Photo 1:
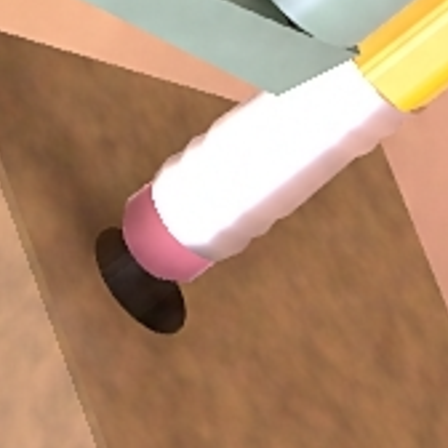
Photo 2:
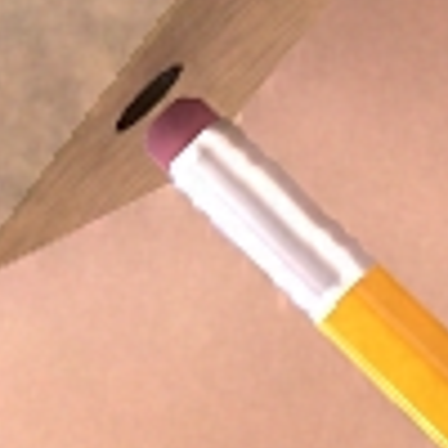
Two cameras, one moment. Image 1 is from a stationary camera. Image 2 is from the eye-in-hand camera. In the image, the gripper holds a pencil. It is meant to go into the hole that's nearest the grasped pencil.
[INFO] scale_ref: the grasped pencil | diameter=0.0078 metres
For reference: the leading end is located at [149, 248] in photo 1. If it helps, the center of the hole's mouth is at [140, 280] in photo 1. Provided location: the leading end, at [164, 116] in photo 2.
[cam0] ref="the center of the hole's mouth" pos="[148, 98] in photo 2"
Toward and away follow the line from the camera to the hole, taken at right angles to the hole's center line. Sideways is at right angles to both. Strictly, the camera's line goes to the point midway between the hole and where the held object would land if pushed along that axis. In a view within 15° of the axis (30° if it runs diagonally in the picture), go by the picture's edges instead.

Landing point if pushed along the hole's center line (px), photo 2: [144, 96]
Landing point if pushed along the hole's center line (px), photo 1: [122, 268]
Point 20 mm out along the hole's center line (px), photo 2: [309, 257]
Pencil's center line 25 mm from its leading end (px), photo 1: [419, 37]
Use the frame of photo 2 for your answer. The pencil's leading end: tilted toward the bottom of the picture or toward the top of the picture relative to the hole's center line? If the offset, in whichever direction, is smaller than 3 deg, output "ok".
ok
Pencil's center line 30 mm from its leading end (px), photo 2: [417, 361]
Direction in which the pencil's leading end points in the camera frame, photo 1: [-0.69, 0.54, 0.48]
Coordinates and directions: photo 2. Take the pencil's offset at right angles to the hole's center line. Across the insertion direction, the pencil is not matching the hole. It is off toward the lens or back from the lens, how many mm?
Toward the lens, 1.7 mm.
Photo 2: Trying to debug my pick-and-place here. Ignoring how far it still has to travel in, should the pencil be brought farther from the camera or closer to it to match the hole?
Farther
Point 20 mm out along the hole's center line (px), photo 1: [354, 116]
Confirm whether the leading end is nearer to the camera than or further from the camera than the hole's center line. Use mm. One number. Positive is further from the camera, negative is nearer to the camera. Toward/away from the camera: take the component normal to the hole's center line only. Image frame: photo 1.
-1.0
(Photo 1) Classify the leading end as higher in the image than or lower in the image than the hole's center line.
Higher
